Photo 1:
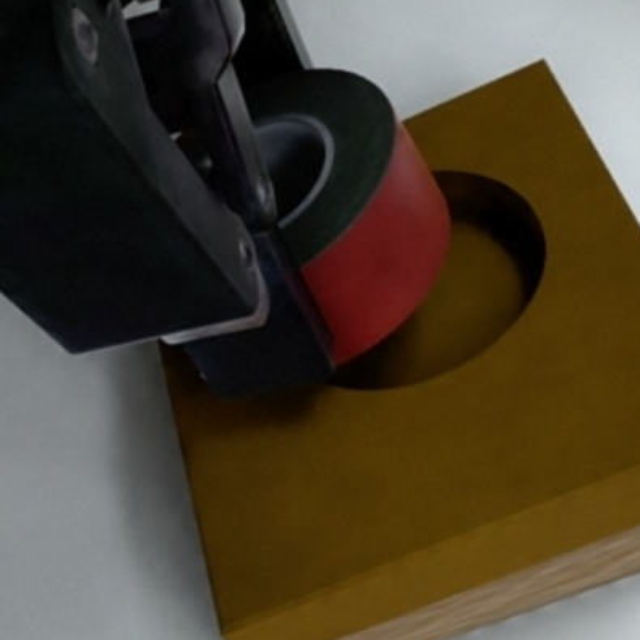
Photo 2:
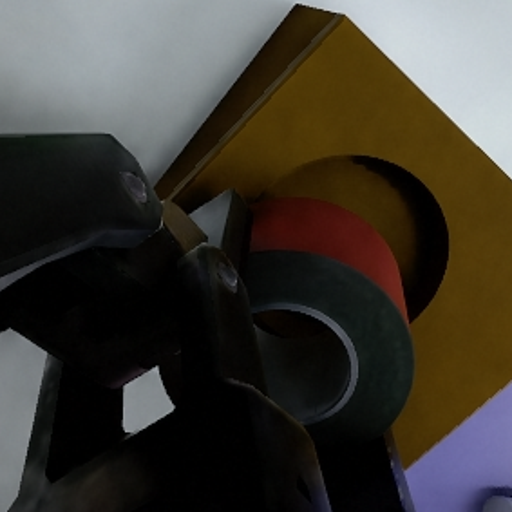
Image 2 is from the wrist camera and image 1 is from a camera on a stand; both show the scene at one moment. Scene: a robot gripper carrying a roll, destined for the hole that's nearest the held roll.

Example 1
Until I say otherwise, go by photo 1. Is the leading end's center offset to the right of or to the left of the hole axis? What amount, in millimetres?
Left, 13.3 mm
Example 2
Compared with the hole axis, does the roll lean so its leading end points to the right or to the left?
Right
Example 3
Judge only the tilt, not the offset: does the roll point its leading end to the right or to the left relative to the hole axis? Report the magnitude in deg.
Right, 6°
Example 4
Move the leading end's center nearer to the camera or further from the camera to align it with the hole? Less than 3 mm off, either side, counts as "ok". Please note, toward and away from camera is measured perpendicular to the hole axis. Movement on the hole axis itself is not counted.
Nearer
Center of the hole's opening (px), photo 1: (402, 274)
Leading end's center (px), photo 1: (319, 267)
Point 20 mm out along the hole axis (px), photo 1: (370, 200)
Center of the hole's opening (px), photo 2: (342, 256)
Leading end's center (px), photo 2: (292, 293)
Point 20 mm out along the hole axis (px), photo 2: (353, 299)
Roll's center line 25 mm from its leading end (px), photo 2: (284, 365)
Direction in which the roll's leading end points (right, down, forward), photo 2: [0.09, -0.32, 0.94]
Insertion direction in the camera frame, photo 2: [-0.01, -0.26, 0.97]
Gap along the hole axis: 5.6 mm
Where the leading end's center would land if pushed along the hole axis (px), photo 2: (292, 281)
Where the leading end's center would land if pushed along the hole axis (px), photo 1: (329, 286)
